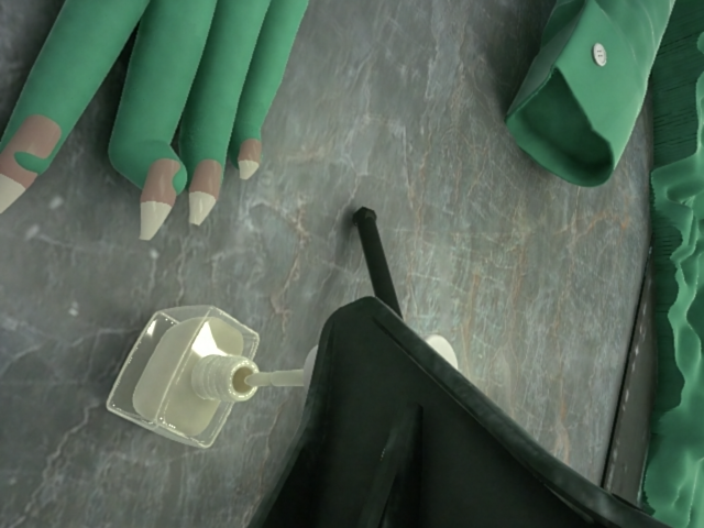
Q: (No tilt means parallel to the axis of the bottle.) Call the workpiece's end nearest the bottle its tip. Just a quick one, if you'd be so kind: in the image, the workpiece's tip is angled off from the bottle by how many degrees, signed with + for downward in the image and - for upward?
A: +5°
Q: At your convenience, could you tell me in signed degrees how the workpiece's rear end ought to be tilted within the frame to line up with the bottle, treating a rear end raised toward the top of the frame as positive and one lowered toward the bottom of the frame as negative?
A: -5°
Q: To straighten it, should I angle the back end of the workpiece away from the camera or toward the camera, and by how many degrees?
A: Toward the camera, 3 degrees
